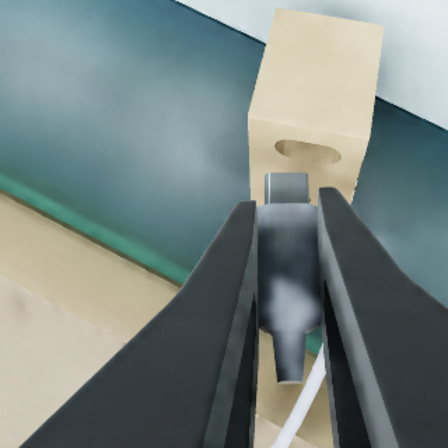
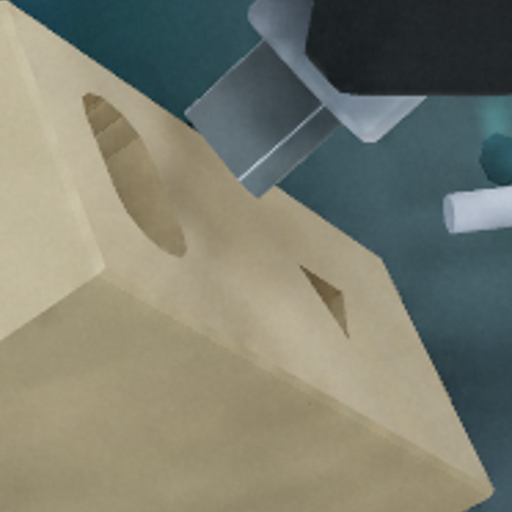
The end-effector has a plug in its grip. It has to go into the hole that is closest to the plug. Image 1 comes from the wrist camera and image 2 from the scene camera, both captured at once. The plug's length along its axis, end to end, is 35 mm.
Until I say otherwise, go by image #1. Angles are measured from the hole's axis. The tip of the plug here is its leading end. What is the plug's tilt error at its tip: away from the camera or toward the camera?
The tip is off by 2° toward the camera.

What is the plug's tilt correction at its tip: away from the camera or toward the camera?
The tip needs 2° away from the camera.

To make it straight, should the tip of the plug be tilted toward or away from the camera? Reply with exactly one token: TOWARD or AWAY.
AWAY

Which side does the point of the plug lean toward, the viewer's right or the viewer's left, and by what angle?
The viewer's left, 12°

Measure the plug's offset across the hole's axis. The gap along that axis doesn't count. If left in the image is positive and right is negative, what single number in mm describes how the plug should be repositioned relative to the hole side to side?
-3.1 mm
